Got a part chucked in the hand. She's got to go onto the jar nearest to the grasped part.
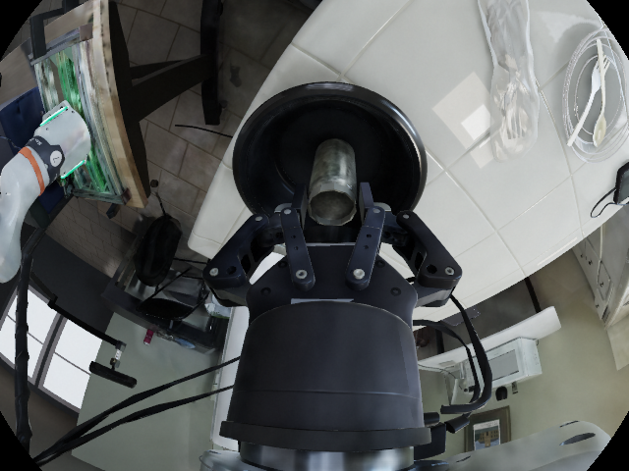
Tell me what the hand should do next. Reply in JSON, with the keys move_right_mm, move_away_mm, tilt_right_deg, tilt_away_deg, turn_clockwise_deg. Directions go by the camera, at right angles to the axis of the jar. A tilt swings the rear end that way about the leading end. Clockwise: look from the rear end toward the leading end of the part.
{"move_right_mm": -2.0, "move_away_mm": -2.0, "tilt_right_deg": -1, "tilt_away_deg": -26, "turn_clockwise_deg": 0}
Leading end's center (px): [332, 235]
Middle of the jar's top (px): [331, 209]
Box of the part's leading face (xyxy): [301, 224, 364, 243]
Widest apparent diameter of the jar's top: 49 px
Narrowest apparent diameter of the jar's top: 37 px
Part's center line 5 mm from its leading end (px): [332, 242]
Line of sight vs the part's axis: 73°
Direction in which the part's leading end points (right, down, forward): [0.07, -0.96, 0.28]
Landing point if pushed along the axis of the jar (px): [334, 211]
